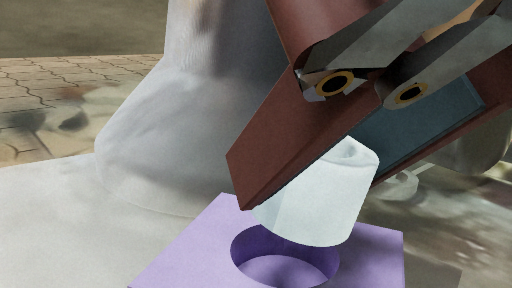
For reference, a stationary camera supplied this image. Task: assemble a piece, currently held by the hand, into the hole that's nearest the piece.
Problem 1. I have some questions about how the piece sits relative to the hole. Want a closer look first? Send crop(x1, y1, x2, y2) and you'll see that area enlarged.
crop(170, 18, 440, 288)
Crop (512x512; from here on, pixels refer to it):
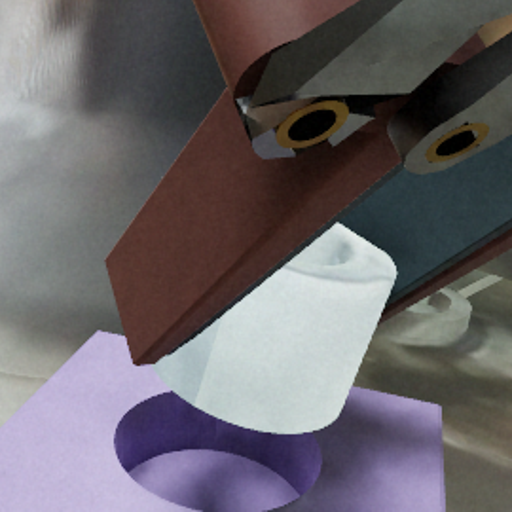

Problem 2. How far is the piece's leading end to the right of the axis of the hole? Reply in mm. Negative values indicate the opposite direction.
+4

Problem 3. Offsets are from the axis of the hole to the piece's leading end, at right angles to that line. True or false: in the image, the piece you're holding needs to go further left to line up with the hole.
True

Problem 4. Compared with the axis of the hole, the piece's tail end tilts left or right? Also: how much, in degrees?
right, 11°

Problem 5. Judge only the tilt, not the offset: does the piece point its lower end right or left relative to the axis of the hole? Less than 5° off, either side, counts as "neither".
left

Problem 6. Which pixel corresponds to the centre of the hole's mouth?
x=216, y=442

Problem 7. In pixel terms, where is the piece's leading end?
x=244, y=366

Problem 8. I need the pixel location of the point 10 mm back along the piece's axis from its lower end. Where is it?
x=259, y=321

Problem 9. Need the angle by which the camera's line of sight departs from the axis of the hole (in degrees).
55°

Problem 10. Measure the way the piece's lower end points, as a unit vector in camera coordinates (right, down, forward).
[-0.24, 0.90, 0.37]

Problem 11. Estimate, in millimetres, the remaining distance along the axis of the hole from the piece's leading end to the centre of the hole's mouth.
18 mm

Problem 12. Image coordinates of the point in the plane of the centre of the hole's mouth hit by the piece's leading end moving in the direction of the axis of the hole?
x=235, y=446

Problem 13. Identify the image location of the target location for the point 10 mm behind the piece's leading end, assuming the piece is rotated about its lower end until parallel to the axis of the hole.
x=249, y=318

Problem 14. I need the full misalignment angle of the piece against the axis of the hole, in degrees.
11°
